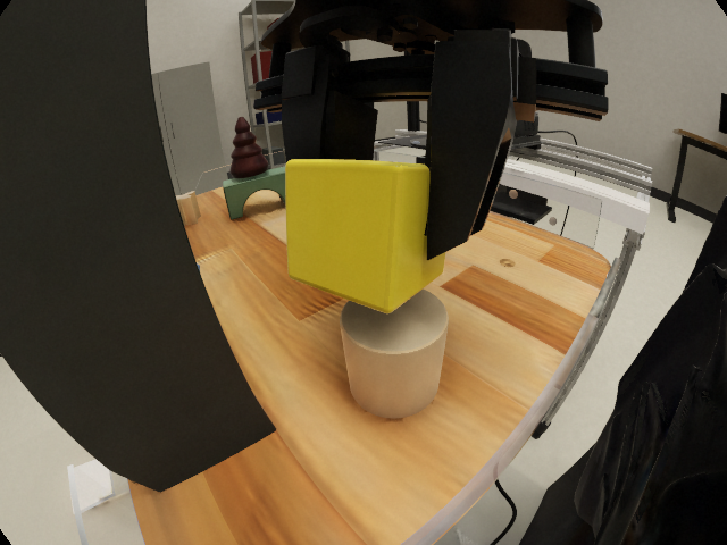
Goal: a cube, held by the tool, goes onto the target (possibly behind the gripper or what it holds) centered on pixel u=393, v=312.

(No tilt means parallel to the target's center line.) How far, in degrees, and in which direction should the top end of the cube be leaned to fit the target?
6° to the left
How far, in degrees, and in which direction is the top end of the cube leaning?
6° to the right
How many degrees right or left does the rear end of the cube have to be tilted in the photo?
6° left.
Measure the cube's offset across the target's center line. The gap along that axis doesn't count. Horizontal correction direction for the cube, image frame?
right
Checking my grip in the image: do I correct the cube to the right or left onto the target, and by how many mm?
Right, 6 mm
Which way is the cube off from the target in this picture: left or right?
left
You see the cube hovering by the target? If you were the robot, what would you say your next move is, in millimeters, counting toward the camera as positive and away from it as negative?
+3 mm
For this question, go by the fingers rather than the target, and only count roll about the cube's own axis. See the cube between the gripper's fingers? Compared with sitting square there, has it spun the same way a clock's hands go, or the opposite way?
It has spun the same way as a clock's hands, by 5°.
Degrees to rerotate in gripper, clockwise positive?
-5°
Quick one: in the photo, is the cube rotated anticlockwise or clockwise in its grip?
It's rotated clockwise in its grip.
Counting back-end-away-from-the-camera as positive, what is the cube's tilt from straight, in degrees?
11 degrees
